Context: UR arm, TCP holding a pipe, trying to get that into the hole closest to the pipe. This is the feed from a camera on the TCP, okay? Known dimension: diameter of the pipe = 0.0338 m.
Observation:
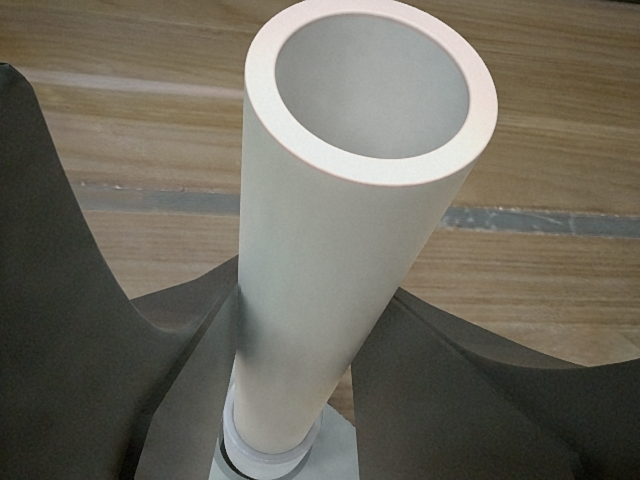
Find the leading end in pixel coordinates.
(266, 435)
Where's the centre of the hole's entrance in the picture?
(262, 434)
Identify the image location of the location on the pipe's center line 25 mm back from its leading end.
(270, 422)
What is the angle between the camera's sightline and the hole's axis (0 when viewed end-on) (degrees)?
13
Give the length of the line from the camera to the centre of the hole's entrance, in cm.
24.2 cm
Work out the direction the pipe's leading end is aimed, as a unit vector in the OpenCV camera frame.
[-0.14, 0.49, 0.86]
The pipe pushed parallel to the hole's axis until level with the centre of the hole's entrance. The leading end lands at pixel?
(266, 436)
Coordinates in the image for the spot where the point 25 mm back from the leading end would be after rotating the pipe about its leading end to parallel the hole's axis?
(270, 419)
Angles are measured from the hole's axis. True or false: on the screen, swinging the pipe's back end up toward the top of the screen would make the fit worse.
False
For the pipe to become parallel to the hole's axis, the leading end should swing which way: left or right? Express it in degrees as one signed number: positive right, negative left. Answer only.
0
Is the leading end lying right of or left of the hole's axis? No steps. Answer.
right
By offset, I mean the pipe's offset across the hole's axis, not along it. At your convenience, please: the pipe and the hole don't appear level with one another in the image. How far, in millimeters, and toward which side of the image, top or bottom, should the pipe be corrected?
Toward the top, 0.8 mm
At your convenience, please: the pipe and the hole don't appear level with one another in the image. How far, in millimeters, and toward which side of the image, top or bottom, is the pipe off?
Toward the bottom, 0.8 mm
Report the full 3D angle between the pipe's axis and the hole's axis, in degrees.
2
